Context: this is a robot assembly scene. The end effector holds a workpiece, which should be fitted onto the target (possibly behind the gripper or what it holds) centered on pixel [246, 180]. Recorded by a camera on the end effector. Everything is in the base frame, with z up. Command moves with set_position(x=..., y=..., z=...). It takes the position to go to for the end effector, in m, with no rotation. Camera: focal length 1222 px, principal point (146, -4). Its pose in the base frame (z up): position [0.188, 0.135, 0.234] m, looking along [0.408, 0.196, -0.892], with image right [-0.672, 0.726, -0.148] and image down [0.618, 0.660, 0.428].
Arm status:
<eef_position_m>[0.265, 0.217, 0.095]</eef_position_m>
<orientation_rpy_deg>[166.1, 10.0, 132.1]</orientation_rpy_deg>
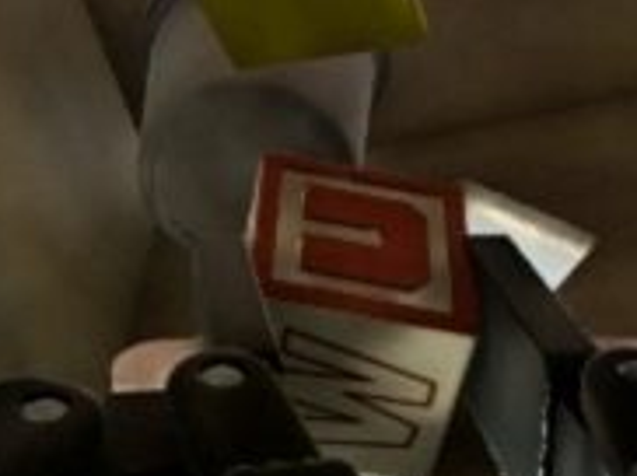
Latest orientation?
[166.1, 10.0, 132.1]
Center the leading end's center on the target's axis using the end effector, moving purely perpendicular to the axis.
set_position(x=0.277, y=0.206, z=0.095)
